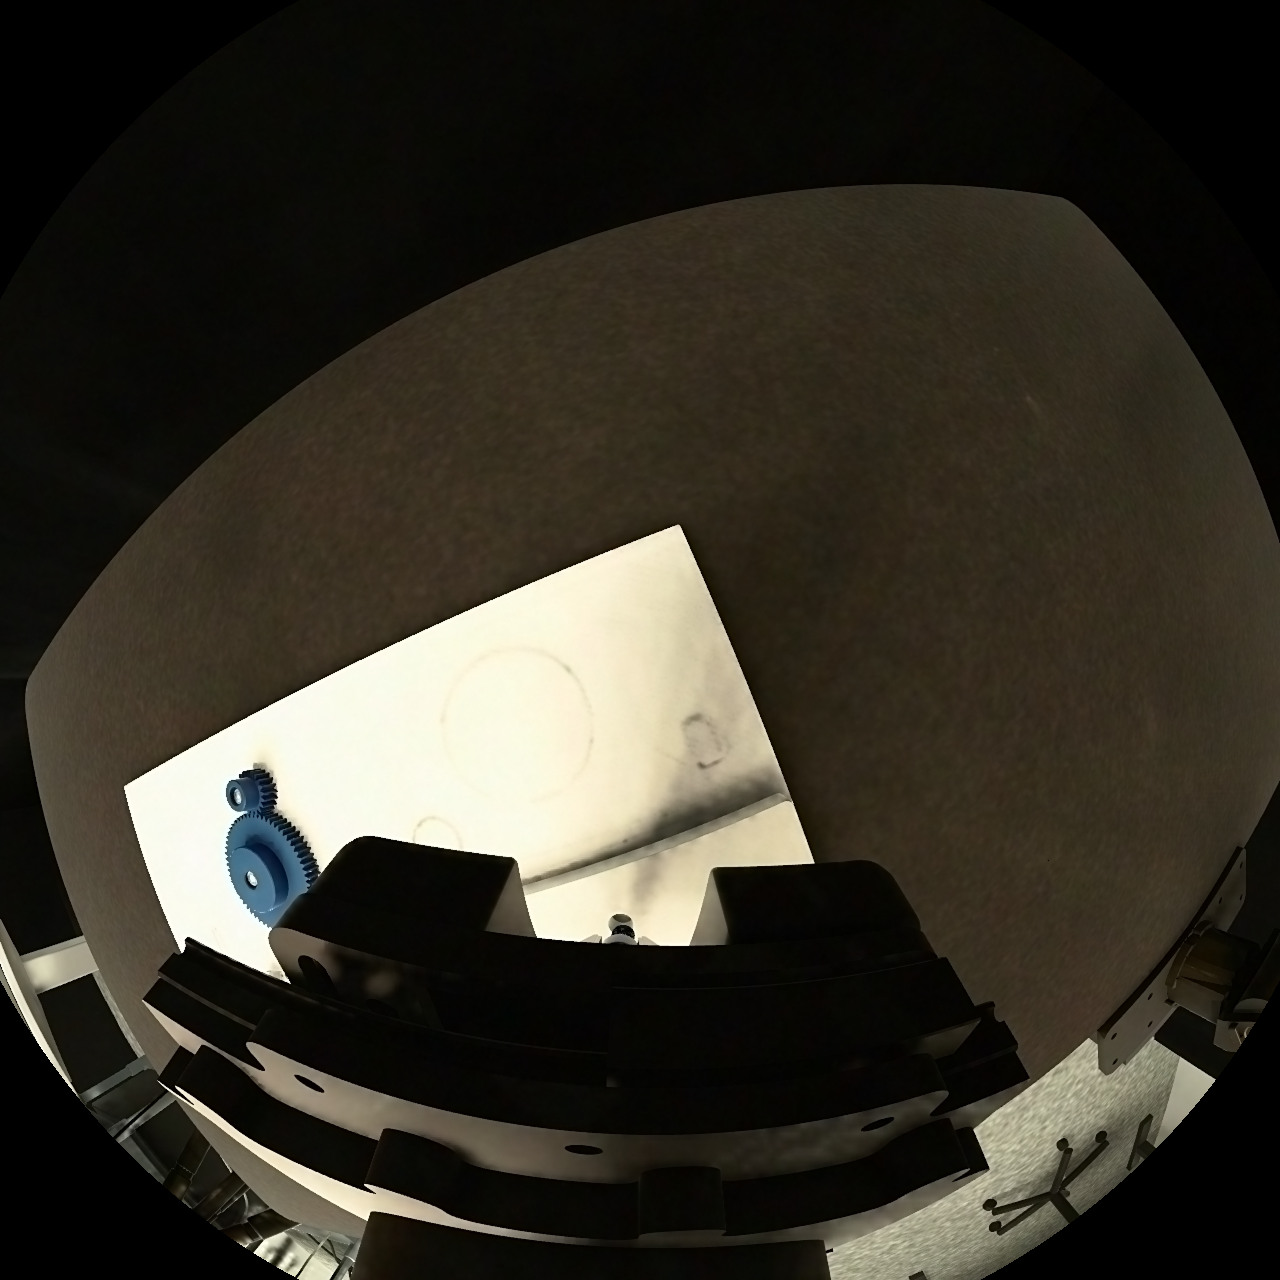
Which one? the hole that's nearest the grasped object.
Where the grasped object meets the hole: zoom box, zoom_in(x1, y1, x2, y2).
zoom_in(560, 890, 660, 990)
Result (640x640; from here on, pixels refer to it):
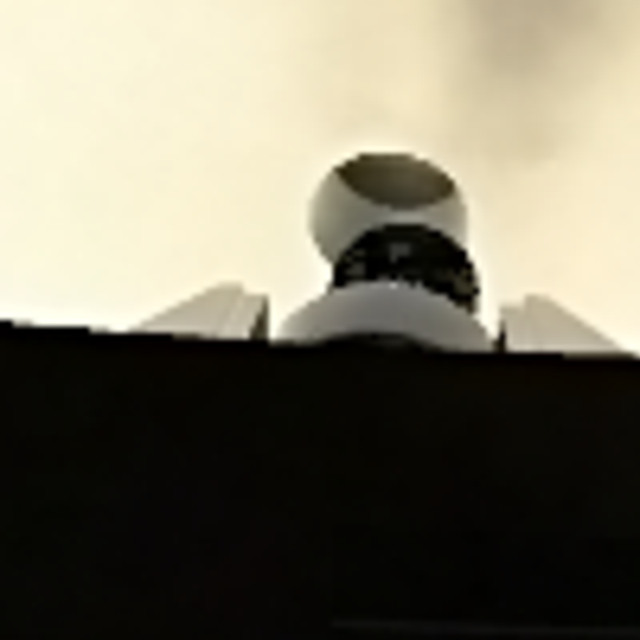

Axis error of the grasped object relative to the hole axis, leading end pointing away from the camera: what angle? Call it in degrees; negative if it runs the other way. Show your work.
If it were straight, the grasped object would be seen about 28° from end-on
It's seen about 19° from end-on
Its rear end leans 28 - 19 = 9° closer to the camera, so its leading end points farther from the camera
Answer: 9

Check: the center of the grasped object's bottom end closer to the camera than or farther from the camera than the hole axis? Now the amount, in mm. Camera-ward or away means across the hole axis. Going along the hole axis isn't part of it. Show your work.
Leading end at (405, 287), hole at (388, 221)
Gap along the axis ≈ 12.5 mm
Pushed straight in, it lands at (420, 192)
Its miss has a component of 33.6 px closer to the camera
Scale that way ≈ 14.7 px/mm
Offset = 33.6 / 14.7 = 2.3 mm
Answer: closer, 2.3 mm
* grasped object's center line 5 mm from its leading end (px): (399, 316)
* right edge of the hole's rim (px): (467, 233)
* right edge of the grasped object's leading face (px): (480, 299)
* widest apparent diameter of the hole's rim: 159 px
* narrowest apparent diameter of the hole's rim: 134 px
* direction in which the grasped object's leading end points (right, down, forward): [0.03, 0.26, 0.97]
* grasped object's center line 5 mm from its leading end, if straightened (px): (398, 328)
